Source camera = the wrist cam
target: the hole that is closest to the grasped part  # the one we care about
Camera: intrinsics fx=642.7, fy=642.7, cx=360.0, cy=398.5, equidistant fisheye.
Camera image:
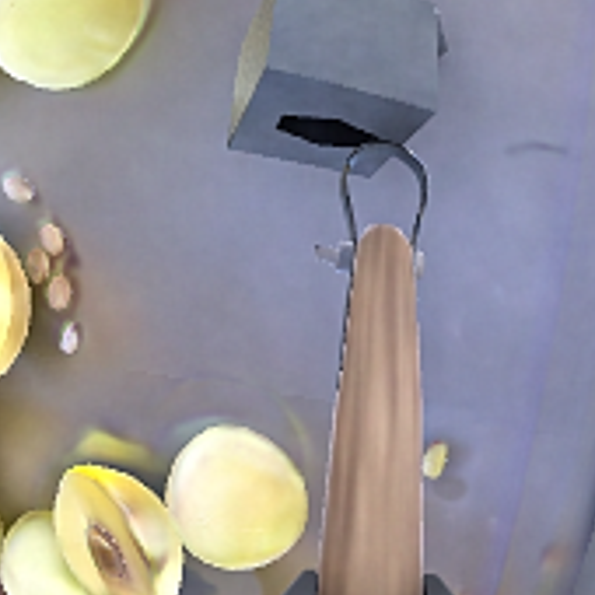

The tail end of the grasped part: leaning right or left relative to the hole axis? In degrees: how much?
left, 1°

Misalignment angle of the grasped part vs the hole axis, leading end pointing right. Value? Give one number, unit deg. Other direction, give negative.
1
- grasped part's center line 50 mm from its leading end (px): (378, 353)
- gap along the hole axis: 3.2 mm

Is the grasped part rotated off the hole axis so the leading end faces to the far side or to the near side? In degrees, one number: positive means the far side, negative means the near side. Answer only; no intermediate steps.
8

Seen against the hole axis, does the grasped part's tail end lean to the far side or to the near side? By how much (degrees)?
near side, 8°
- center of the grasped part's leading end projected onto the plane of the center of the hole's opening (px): (386, 134)

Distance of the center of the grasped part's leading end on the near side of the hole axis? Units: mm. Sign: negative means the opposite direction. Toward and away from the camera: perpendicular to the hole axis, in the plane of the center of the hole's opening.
0.4
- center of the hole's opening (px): (327, 132)
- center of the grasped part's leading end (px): (386, 145)
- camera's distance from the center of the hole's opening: 15.0 cm
